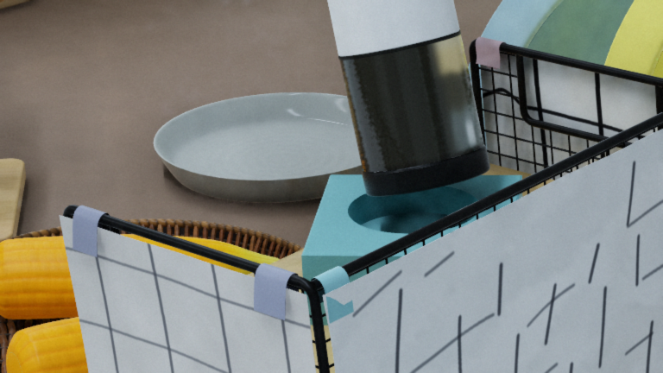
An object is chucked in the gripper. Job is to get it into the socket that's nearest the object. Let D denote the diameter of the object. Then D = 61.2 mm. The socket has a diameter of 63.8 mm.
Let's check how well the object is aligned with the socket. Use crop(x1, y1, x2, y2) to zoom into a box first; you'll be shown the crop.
crop(310, 0, 610, 300)
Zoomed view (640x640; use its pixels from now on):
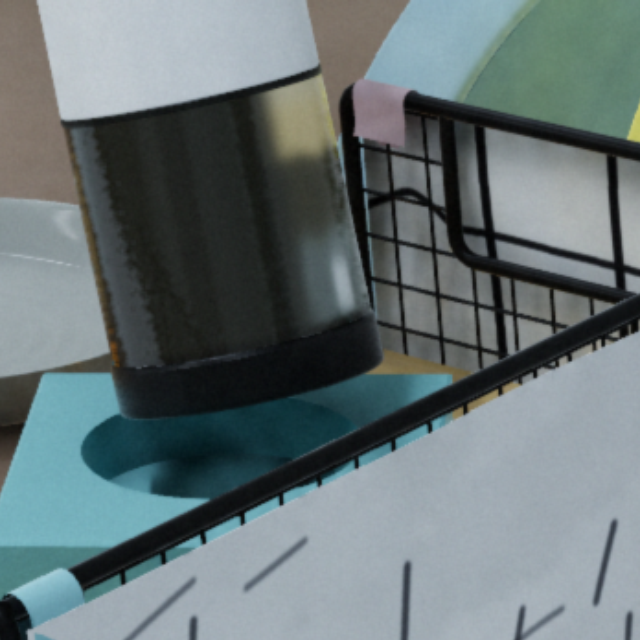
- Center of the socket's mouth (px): (221, 444)
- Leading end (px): (252, 388)
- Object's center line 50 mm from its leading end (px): (207, 172)
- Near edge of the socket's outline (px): (223, 498)
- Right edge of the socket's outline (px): (362, 439)
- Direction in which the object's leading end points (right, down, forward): [0.21, 0.97, 0.11]
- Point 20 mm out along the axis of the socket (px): (218, 362)
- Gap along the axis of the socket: 11 mm
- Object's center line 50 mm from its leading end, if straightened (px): (245, 179)
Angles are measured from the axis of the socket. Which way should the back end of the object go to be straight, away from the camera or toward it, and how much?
Toward the camera, 14.2 degrees.
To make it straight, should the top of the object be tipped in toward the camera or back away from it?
It should be tipped 14.2 degrees in toward the camera.
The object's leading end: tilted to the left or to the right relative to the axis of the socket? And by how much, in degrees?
Right, 9.7°
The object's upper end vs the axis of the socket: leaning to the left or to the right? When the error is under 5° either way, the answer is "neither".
Left
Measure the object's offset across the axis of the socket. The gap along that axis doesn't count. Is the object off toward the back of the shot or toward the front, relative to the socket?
Toward the back
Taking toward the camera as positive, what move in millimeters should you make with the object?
5 mm
